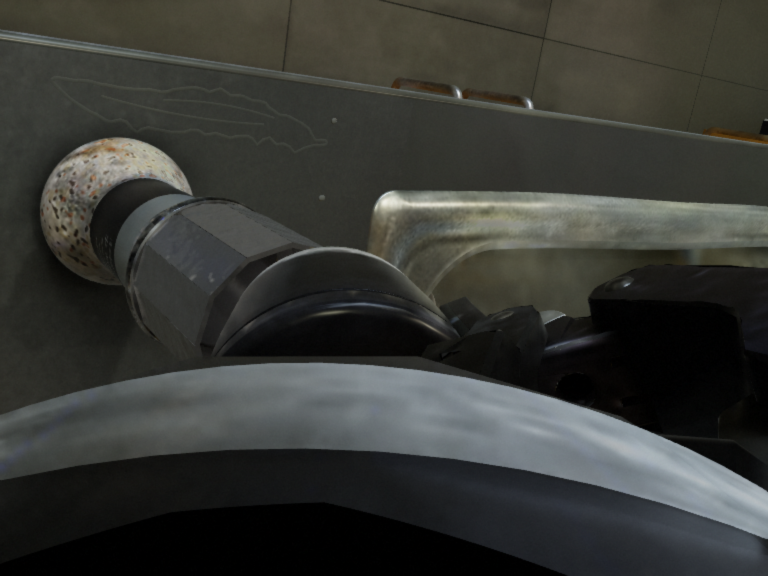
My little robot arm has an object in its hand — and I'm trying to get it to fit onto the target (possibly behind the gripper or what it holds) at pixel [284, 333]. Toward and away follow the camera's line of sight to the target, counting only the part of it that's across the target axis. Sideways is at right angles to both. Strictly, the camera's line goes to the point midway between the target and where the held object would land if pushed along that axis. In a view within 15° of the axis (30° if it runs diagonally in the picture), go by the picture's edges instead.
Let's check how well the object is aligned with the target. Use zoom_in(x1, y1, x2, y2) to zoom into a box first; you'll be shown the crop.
zoom_in(70, 60, 520, 510)
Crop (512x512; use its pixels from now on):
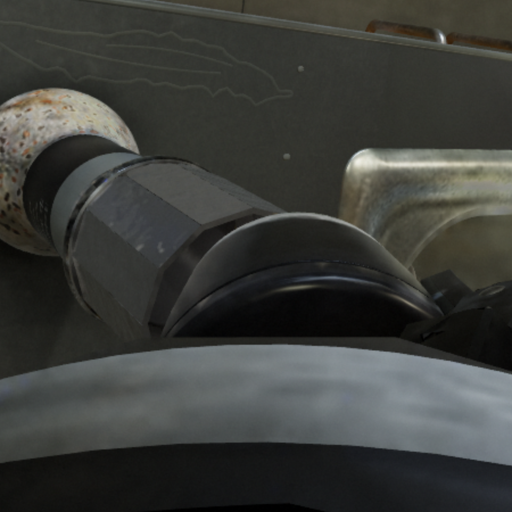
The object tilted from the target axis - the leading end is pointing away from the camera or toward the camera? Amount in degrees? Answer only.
22 degrees away
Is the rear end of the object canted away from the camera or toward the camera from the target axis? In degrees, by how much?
22 degrees toward
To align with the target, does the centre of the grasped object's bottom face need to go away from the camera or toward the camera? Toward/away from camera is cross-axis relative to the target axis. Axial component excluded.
Toward
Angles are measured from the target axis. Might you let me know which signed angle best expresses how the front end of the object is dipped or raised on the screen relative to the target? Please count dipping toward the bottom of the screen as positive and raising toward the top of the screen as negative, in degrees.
-18°
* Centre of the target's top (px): (244, 310)
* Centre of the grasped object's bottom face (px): (296, 321)
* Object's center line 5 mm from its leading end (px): (298, 330)
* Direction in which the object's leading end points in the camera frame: [-0.12, -0.33, 0.93]
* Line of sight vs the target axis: 36 degrees
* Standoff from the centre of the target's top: 16.2 mm
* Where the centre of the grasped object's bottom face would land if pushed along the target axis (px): (260, 295)
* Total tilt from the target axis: 28 degrees
